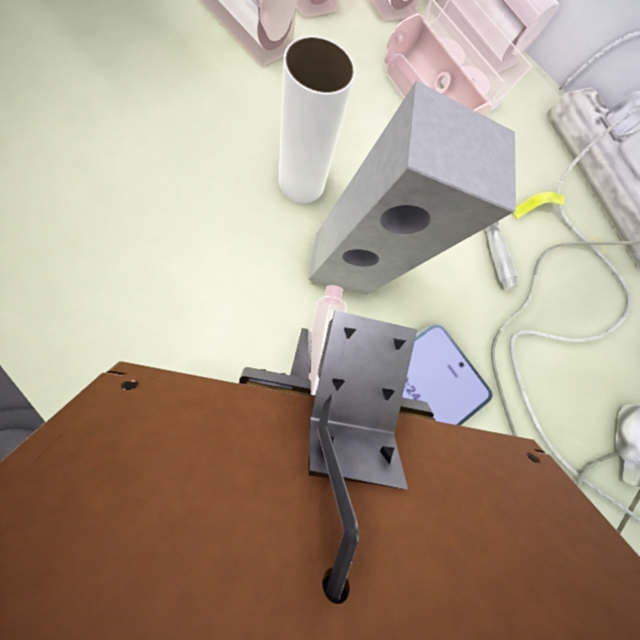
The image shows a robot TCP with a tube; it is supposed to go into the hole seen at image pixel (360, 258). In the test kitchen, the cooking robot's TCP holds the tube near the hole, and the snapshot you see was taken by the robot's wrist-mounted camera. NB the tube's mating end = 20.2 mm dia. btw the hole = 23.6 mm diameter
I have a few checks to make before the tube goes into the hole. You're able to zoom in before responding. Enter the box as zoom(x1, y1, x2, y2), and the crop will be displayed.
zoom(260, 230, 380, 350)
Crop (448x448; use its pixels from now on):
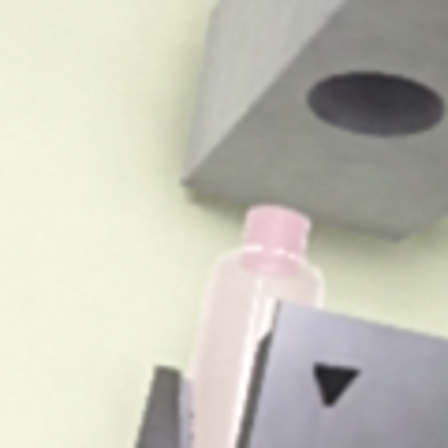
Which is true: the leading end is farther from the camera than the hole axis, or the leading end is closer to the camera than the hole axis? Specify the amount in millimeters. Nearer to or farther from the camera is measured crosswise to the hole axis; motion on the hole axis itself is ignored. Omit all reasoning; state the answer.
farther, 10 mm
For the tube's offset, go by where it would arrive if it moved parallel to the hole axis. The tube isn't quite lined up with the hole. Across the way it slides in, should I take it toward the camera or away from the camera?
toward
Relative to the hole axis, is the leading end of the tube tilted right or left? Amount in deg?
right, 2.0°
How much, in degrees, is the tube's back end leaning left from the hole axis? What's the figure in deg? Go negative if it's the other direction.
+2.0
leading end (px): [278, 217]
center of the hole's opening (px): [375, 106]
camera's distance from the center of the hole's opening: 18.9 cm
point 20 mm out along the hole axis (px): [361, 216]
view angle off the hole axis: 63.4°
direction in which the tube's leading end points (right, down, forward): [0.19, -0.96, 0.21]
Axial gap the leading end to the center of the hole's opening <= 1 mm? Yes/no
no
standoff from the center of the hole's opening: 18 mm
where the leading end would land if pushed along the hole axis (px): [293, 121]
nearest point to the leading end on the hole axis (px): [362, 206]
